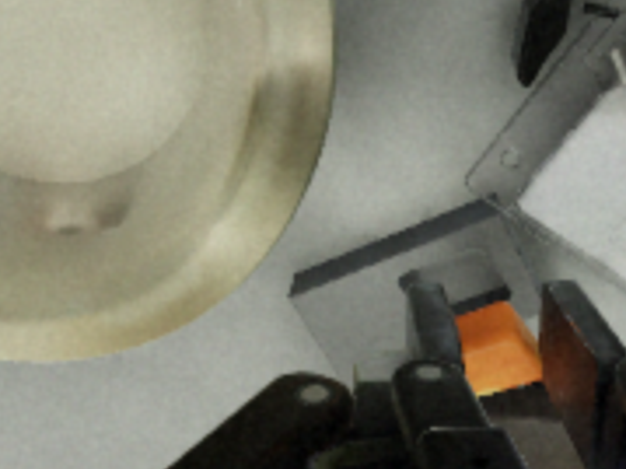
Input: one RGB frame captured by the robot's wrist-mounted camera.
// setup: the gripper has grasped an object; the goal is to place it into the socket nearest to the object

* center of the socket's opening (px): [454, 288]
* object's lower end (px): [480, 333]
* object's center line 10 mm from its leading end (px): [484, 365]
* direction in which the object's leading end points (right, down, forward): [0.08, -0.55, 0.83]
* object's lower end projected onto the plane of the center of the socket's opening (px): [475, 285]
